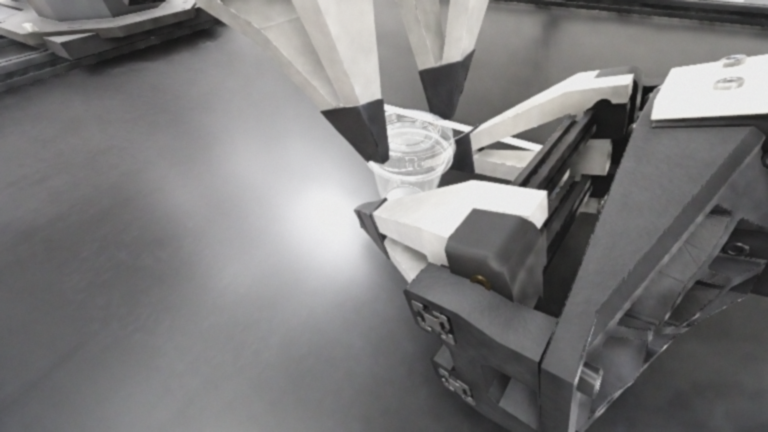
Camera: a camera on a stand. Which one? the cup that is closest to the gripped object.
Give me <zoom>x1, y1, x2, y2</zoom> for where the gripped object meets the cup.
<zoom>320, 50, 510, 240</zoom>
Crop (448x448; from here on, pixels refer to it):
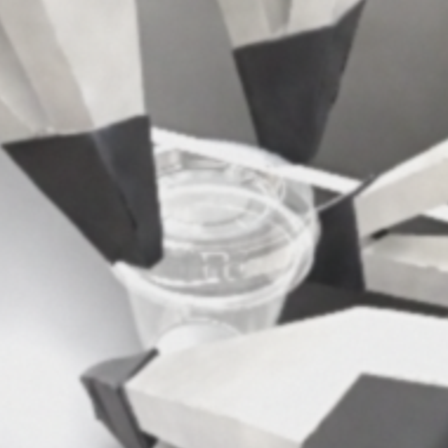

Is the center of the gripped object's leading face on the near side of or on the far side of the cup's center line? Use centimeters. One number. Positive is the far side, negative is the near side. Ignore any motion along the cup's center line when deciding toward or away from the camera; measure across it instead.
0.2

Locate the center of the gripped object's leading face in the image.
x=203, y=219

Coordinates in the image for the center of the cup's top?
x=208, y=238

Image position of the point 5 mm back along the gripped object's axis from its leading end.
x=204, y=197

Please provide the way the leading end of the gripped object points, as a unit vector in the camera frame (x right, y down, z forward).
[0.01, 0.69, 0.72]

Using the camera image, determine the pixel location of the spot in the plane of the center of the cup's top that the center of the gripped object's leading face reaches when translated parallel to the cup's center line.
x=202, y=232

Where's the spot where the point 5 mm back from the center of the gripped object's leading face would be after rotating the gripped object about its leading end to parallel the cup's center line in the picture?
x=204, y=198

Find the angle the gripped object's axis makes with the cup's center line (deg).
1.3
